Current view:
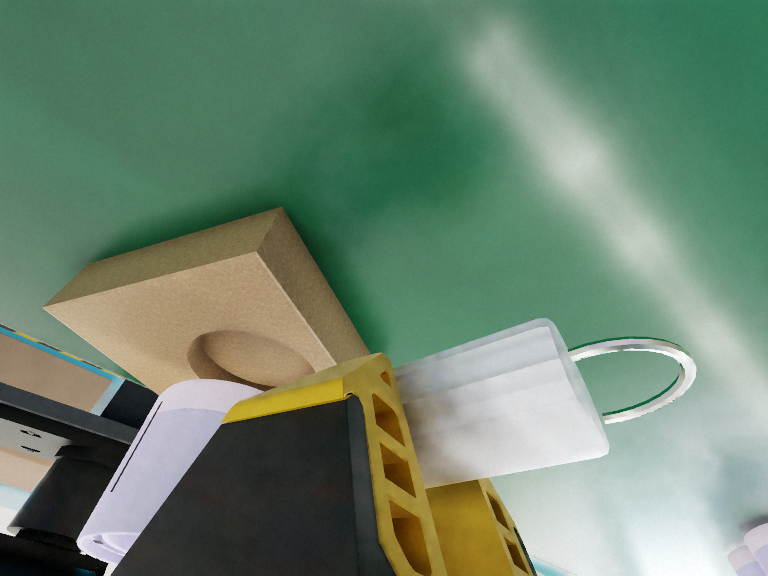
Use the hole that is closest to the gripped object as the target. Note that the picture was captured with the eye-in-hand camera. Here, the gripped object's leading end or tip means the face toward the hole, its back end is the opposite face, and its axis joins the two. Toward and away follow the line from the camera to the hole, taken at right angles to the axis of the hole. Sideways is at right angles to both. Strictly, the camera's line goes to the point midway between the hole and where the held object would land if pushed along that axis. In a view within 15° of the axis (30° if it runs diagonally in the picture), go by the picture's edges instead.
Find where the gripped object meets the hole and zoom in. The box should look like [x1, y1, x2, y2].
[140, 270, 400, 530]
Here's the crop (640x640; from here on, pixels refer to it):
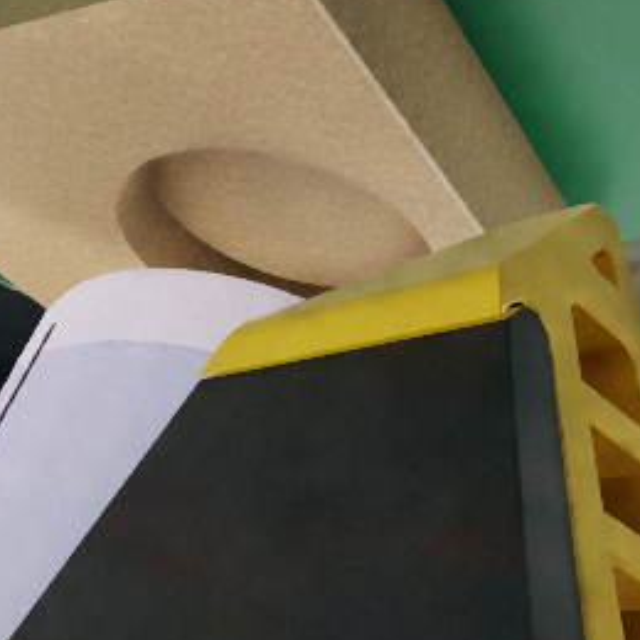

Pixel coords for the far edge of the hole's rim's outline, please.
(250, 323)

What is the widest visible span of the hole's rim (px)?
332 px

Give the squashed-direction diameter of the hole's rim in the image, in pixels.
171 px

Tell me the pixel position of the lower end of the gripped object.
(230, 364)

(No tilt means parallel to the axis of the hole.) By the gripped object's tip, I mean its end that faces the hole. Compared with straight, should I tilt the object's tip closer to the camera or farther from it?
Closer to the camera.

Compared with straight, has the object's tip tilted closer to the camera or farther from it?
Farther from the camera.

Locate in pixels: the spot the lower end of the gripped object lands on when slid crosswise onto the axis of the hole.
(223, 389)

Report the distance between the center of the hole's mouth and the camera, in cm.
21.7 cm

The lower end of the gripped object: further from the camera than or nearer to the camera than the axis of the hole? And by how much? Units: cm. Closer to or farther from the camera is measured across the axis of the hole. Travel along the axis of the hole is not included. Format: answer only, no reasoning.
nearer, 1.12 cm

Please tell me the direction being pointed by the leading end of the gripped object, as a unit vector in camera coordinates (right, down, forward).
[0.06, -0.67, 0.74]

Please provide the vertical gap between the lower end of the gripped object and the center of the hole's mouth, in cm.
3.08 cm

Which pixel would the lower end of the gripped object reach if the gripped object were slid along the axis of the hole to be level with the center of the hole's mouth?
(288, 226)

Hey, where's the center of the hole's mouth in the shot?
(279, 253)
